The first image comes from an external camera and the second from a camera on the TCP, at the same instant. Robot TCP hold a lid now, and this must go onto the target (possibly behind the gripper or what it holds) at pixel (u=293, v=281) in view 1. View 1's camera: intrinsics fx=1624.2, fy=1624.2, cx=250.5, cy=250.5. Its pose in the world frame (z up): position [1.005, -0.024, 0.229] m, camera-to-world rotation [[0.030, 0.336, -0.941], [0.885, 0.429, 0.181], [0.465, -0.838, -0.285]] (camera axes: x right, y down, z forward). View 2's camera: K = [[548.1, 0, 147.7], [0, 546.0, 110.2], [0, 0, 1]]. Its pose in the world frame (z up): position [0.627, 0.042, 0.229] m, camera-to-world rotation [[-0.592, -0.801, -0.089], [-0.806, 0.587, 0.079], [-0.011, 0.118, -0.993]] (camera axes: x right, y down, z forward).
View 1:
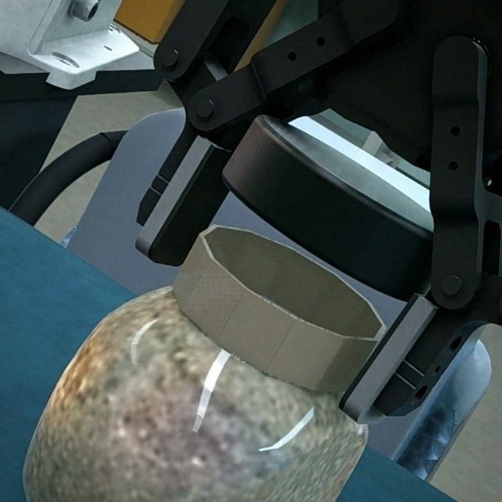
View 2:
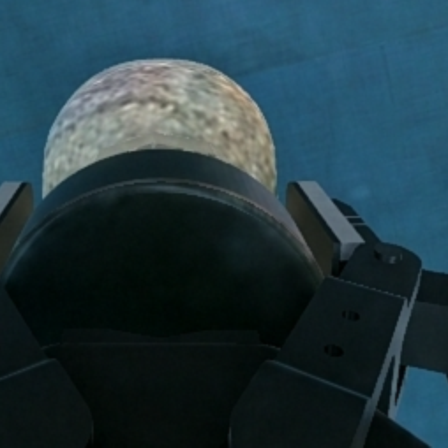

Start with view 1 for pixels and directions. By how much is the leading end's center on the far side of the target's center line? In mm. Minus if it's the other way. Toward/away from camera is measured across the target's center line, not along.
0

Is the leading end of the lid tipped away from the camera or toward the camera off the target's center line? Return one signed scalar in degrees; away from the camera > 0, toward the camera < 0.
-7

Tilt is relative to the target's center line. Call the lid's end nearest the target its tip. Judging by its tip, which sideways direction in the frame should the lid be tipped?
Right

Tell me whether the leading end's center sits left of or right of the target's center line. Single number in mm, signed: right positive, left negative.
1

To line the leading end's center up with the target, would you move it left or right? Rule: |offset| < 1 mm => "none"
none
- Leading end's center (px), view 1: (320, 238)
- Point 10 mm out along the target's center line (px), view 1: (311, 251)
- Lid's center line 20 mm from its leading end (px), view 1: (359, 177)
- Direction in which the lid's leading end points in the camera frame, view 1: [-0.53, 0.83, 0.17]
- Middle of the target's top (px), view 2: (161, 259)
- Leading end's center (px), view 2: (160, 285)
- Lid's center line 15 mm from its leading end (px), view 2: (160, 328)
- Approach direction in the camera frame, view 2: [0.01, -0.12, 0.99]
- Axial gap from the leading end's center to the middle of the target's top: 14 mm
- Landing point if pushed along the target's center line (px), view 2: (159, 260)
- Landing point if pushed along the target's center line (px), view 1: (295, 282)

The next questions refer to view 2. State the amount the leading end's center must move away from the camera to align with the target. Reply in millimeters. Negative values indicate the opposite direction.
0
